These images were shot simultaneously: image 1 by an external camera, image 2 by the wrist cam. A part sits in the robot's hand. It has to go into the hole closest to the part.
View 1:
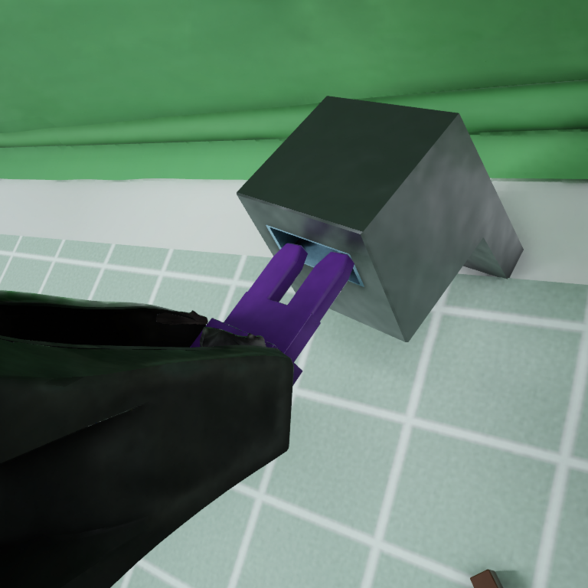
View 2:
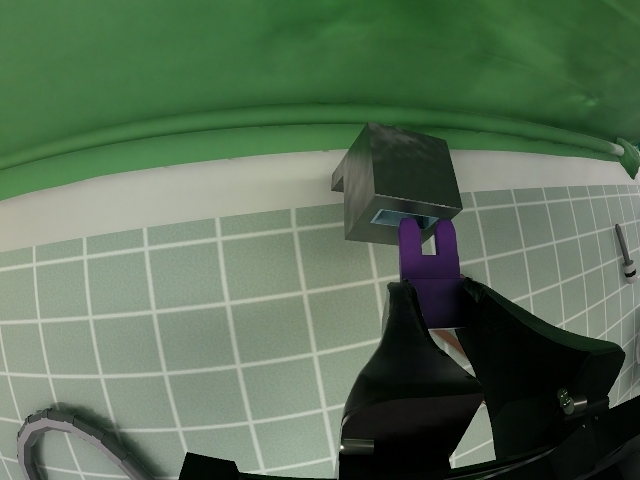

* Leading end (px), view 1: [320, 251]
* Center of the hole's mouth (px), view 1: [313, 254]
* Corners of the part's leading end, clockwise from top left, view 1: [285, 240], [349, 252], [358, 263], [294, 250]
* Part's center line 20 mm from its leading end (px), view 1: [272, 318]
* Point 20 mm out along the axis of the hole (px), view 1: [265, 312]
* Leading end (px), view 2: [426, 219]
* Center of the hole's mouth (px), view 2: [405, 220]
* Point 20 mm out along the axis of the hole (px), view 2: [409, 262]
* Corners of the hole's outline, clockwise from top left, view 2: [382, 210], [436, 218], [424, 229], [372, 222]
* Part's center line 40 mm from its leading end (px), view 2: [432, 312]
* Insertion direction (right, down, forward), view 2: [0.02, -0.91, 0.42]
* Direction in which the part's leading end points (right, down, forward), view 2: [0.03, -0.94, 0.33]
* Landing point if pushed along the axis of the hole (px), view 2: [425, 215]
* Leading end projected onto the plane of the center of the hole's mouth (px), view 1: [325, 244]

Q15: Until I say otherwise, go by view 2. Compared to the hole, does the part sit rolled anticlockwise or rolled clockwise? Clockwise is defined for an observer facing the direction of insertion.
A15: Anticlockwise

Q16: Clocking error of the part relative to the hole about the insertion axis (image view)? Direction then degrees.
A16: CCW 12 deg

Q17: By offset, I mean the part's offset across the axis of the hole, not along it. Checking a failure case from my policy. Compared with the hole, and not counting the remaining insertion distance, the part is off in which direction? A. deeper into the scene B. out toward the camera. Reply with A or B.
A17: B

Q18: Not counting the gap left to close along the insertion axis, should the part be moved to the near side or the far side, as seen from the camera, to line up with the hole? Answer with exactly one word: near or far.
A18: far

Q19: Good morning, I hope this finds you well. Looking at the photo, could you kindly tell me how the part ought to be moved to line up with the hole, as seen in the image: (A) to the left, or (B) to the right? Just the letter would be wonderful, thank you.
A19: A

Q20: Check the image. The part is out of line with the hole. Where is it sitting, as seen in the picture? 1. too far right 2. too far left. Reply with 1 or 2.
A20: 1

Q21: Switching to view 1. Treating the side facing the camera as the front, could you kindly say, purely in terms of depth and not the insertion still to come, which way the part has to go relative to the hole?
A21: Toward the back

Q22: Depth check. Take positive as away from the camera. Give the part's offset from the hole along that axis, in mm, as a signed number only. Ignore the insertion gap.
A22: -9.7
